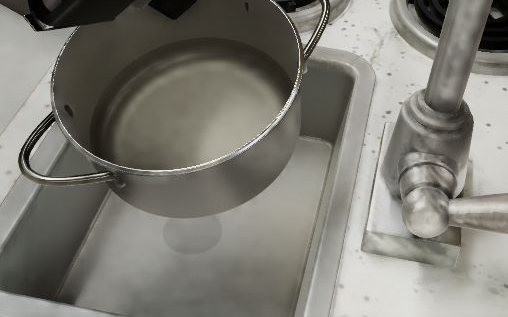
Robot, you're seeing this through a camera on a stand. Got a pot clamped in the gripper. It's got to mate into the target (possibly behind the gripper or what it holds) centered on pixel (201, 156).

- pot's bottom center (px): (199, 133)
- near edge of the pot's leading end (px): (206, 212)
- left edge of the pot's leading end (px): (109, 145)
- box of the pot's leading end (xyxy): [109, 63, 289, 214]
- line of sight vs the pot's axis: 36 deg
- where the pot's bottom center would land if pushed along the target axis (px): (200, 157)

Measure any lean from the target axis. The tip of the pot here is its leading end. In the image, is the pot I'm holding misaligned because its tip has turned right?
Yes

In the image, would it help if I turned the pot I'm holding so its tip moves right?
No

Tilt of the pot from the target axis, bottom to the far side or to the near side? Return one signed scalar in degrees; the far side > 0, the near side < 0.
12
